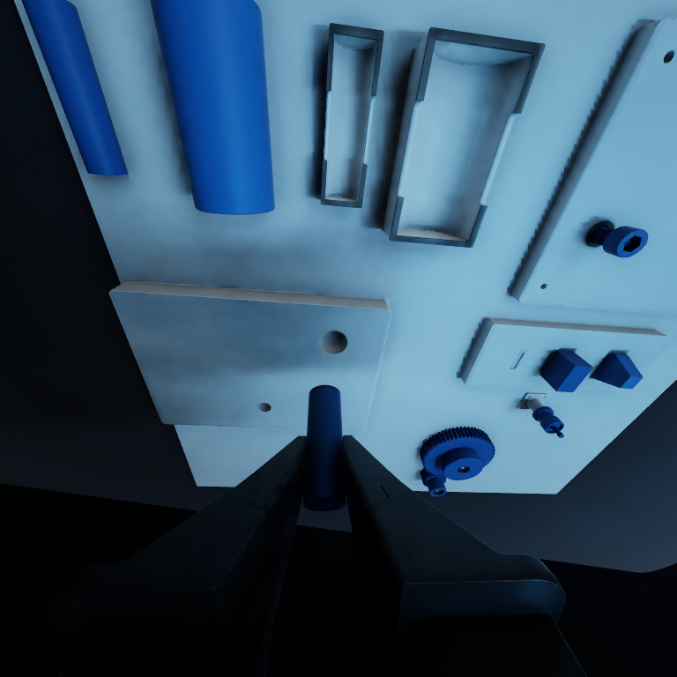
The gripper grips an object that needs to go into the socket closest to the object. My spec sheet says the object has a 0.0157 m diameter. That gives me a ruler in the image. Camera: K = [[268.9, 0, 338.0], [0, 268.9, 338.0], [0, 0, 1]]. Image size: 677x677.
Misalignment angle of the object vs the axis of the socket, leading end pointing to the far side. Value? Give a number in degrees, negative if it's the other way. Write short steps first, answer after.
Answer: Leading end at [324, 393]
30 mm back along its center line: [324, 453]
If it were straight, that would be at [323, 447]
The difference has a component of 7.4 px to the far side
At about 1.46 px/mm, that's 7.4 / 1.46 = 5.1 mm
Its rear end leans asin(5.1 / 30) = 10° that way, so its leading end points to the near side
Final answer: -10
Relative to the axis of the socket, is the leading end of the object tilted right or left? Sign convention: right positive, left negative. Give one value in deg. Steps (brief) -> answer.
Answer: Leading end at [324, 393]
30 mm back along its center line: [324, 453]
If it were straight, that would be at [323, 447]
The difference has a component of 1.0 px right
At about 2.43 px/mm, that's 1.0 / 2.43 = 0.4 mm
Its rear end leans asin(0.4 / 30) = 1° that way, so its leading end points left
Final answer: -1
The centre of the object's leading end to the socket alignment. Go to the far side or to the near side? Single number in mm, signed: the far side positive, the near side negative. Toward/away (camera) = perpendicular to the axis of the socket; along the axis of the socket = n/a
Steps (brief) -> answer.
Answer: Leading end at [324, 393], socket at [333, 342]
Gap along the axis ≈ 35.2 mm
Pushed straight in, it lands at [325, 351]
Its miss has a component of 8.9 px to the far side
Scale that way ≈ 1.35 px/mm
Offset = 8.9 / 1.35 = 6.6 mm
Final answer: -6.6
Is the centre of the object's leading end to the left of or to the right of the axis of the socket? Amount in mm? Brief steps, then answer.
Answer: Leading end at [324, 393], socket at [333, 342]
Gap along the axis ≈ 35.2 mm
Pushed straight in, it lands at [325, 351]
Its miss has a component of 7.4 px left
Scale that way ≈ 1.66 px/mm
Offset = 7.4 / 1.66 = 4.5 mm
Final answer: 4.5 mm left
